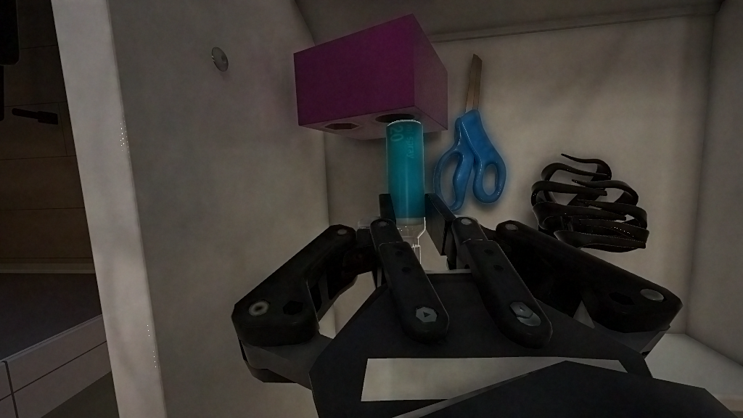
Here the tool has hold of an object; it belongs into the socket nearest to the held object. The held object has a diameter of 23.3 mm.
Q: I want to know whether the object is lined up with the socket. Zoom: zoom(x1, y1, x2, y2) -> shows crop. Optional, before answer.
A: zoom(300, 100, 470, 270)
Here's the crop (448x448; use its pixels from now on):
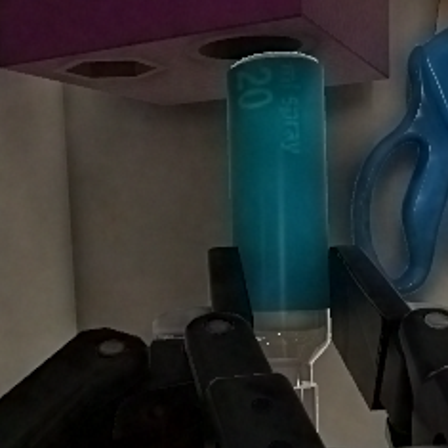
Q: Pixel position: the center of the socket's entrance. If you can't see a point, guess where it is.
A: (250, 48)
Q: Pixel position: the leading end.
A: (274, 64)
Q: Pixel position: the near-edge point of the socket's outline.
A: (248, 35)
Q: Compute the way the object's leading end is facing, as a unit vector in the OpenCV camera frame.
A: [-0.03, -1.00, 0.01]
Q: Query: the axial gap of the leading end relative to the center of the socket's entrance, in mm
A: 3.8 mm
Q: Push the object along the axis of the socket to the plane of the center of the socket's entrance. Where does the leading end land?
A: (273, 48)
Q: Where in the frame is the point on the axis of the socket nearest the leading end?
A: (250, 64)
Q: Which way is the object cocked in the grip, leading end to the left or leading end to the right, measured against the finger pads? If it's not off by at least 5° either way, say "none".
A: none
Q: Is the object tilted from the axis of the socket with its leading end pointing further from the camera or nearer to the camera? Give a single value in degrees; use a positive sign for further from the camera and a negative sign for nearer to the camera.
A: 7
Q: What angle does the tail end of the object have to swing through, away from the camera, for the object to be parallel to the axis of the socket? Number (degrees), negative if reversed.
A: 7
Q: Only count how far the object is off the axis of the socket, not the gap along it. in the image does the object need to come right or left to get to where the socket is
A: left
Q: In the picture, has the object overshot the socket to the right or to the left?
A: It has overshot to the right.
